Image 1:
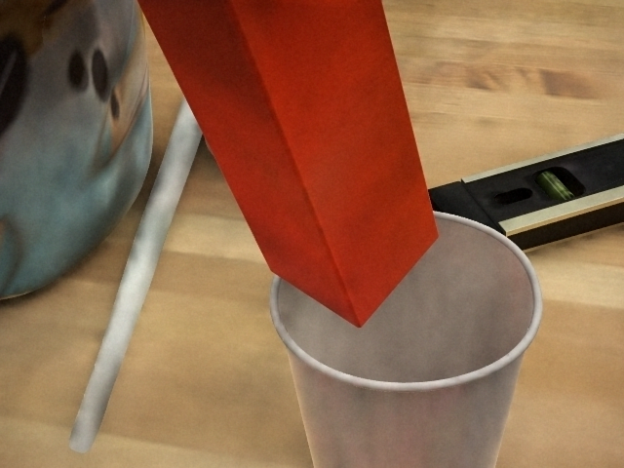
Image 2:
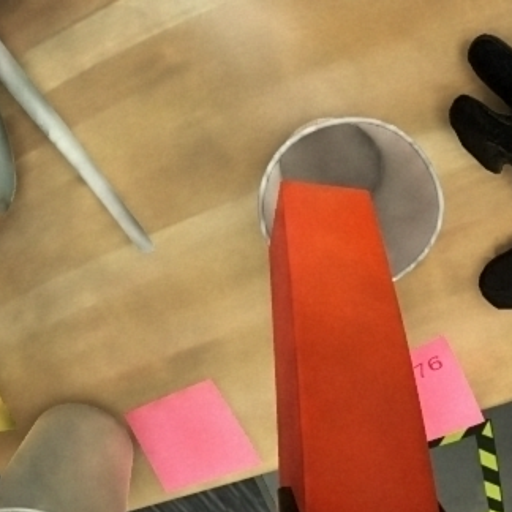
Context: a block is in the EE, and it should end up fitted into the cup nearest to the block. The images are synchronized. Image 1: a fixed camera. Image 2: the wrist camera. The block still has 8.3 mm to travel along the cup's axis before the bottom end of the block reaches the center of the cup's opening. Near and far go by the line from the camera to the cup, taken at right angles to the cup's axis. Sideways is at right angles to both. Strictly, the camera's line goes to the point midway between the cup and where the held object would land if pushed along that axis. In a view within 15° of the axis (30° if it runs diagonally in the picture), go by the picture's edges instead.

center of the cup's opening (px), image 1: (405, 289)
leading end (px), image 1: (354, 254)
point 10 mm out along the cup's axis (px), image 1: (405, 263)
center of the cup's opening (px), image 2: (353, 209)
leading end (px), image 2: (317, 220)
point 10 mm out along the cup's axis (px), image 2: (356, 216)
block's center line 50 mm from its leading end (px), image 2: (330, 307)
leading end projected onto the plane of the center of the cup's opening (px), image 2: (315, 214)
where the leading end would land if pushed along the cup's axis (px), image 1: (355, 275)
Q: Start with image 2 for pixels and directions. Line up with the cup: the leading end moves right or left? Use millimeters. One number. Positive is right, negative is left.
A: 15.7
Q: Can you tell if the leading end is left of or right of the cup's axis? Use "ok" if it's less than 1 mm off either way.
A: left
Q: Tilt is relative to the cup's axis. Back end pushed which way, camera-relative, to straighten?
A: Toward the camera.
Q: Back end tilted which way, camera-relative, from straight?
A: Away from the camera.
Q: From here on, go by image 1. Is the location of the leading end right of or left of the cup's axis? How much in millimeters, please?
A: left, 14.7 mm
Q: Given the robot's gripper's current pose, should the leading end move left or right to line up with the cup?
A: right
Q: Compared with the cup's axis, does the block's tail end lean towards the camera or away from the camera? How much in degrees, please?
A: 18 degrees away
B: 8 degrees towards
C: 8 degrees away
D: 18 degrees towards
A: D
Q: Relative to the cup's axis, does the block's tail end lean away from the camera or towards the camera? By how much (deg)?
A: towards, 18 degrees
